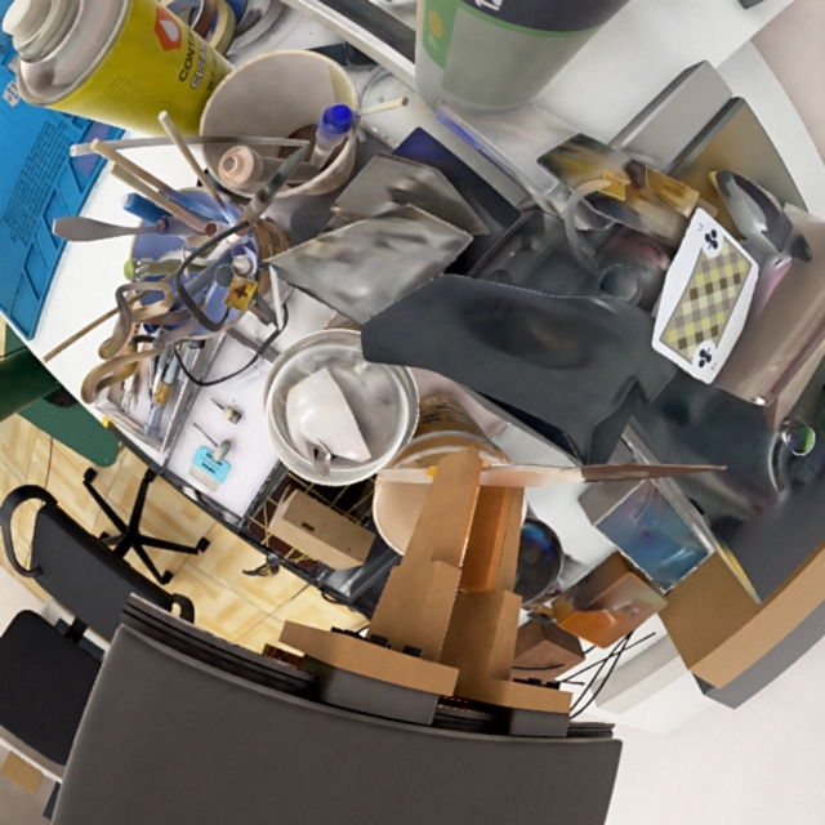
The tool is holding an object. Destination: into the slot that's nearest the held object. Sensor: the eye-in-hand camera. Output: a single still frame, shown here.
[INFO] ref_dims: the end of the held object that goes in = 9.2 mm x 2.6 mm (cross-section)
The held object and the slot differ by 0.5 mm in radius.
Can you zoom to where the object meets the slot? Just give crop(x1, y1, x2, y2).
crop(240, 370, 430, 560)
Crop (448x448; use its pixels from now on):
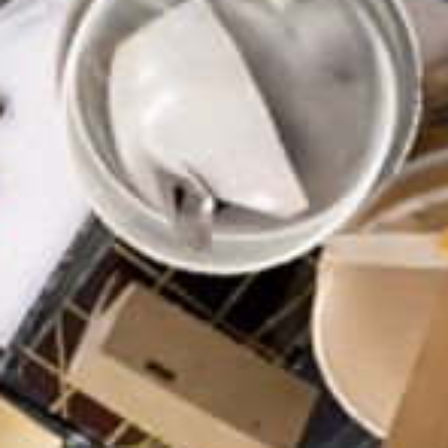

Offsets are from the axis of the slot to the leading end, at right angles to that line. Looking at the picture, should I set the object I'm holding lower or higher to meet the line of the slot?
lower

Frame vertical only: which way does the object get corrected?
Toward the bottom

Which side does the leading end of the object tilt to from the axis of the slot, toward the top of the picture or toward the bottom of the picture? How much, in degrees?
18.5 deg up

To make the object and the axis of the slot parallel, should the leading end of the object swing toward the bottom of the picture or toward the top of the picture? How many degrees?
18.5 deg down

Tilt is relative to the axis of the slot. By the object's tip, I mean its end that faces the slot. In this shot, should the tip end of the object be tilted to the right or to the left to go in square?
It should be tilted to the left.

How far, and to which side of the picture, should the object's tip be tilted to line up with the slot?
2.3° to the left

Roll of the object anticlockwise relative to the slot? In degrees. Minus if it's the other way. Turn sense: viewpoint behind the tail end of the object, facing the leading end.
1.7
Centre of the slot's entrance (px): (160, 371)
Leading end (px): (332, 248)
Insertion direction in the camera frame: [-0.51, 0.42, 0.75]
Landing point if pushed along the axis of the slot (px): (156, 365)
